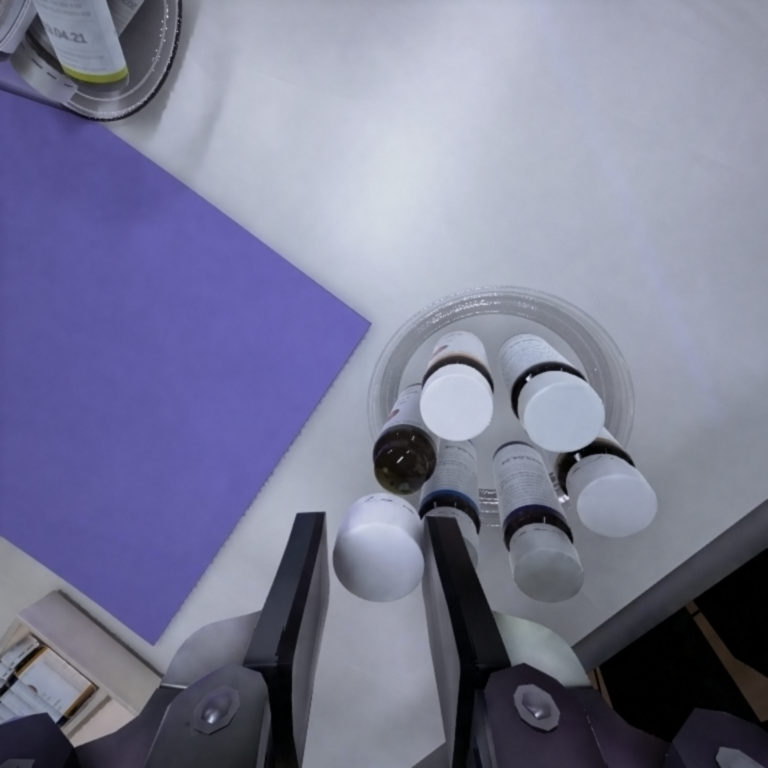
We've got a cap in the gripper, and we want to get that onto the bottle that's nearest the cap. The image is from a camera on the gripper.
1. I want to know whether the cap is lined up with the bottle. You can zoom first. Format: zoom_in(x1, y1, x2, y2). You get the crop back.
zoom_in(290, 370, 510, 590)
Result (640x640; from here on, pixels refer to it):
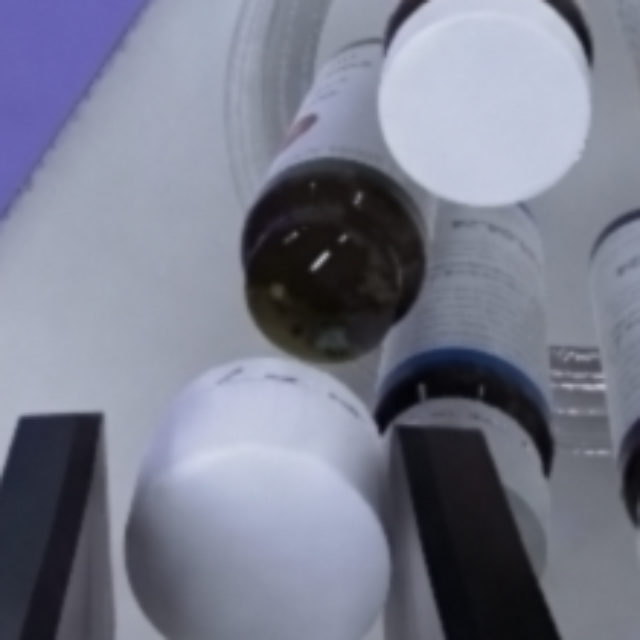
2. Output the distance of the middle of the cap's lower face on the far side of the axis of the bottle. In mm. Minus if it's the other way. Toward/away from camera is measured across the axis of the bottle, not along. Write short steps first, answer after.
Leading end at [269, 459], bottle at [319, 297]
Gap along the axis ≈ 31.4 mm
Pushed straight on, it lands at [324, 283]
Its miss has a component of 14.1 px to the near side
Scale that way ≈ 7.38 px/mm
Offset = 14.1 / 7.38 = 1.9 mm
So: -1.9
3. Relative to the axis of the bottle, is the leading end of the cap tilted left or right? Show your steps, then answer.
Leading end at [269, 459]
10 mm back along its center line: [260, 536]
If it were straight, that would be at [243, 539]
The difference has a component of 14.6 px right
At about 12.42 px/mm, that's 14.6 / 12.42 = 1.2 mm
Its tail end leans asin(1.2 / 10) = 7° that way, so its leading end points left
So: left
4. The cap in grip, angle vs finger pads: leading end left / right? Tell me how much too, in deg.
right, 5°
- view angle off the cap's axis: 36°
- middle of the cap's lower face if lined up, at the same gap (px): [263, 475]
